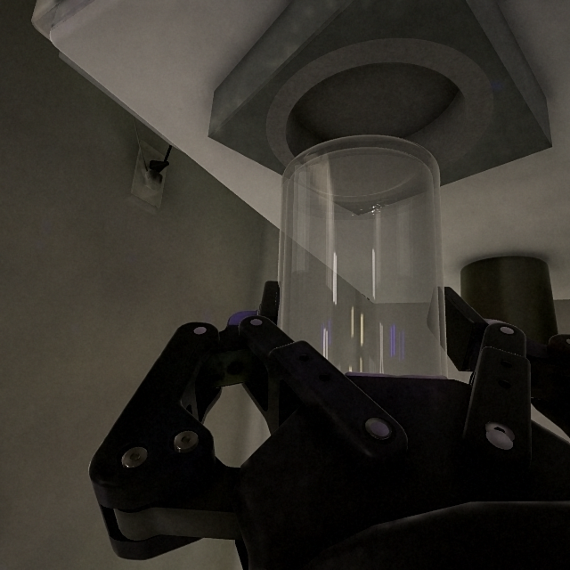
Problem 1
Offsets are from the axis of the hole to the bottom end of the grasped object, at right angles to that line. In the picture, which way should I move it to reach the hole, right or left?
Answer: right
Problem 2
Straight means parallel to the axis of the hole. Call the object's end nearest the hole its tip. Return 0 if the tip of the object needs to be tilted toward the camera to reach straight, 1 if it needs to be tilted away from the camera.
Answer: 1
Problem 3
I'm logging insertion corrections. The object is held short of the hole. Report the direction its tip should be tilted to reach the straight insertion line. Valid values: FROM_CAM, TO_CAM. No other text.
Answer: FROM_CAM
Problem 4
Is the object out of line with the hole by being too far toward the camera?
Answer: No
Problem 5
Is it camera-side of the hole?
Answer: No.
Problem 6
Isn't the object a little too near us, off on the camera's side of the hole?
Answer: No
